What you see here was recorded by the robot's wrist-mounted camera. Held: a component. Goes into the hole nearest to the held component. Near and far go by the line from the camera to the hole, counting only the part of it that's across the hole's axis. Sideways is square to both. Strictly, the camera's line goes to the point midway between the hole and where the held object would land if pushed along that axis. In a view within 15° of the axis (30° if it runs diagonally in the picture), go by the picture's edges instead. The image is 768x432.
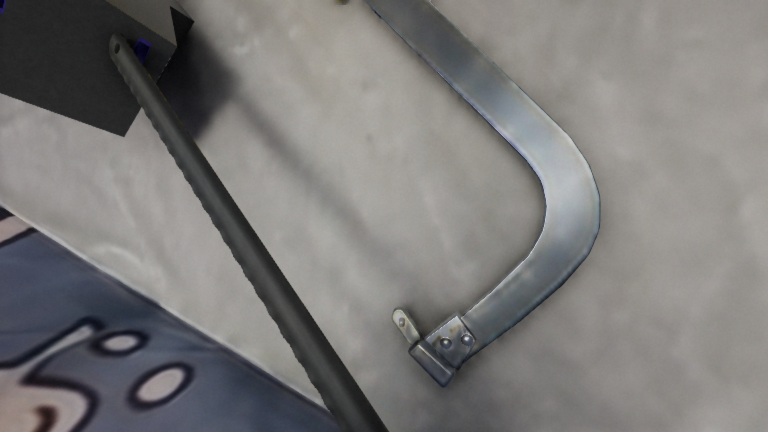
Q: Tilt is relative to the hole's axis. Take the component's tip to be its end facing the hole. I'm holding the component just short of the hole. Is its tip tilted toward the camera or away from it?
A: Toward the camera.
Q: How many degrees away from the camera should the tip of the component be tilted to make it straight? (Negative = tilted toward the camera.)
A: 3°
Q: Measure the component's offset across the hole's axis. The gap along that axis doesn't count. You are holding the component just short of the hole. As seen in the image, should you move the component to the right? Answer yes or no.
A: Yes
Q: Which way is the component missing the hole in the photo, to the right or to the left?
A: It's missing it to the left.
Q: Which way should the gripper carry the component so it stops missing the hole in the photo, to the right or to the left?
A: It should carry it to the right.
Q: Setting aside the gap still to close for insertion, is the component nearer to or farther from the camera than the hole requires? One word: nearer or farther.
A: nearer
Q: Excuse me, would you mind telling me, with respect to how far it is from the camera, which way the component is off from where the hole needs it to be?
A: Too near the camera
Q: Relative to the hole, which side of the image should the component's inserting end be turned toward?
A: Right
